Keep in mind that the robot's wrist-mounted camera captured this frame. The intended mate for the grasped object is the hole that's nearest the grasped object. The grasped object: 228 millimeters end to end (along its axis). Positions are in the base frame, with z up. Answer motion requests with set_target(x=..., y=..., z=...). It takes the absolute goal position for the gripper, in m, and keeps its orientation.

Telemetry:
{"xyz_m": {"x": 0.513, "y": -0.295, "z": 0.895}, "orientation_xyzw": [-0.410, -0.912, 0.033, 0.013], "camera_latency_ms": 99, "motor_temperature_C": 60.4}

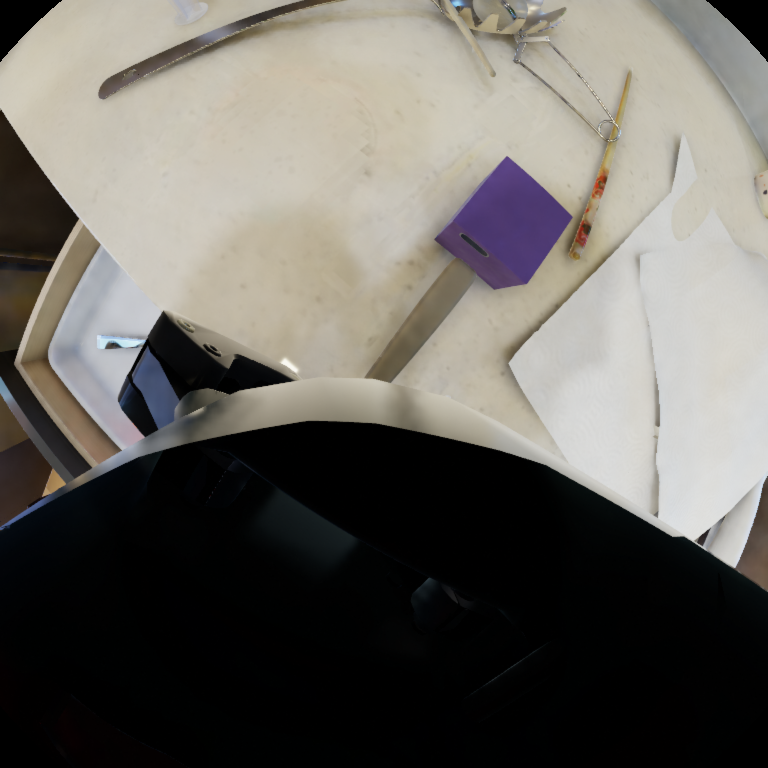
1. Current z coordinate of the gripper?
0.895
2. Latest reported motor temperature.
60.4 C
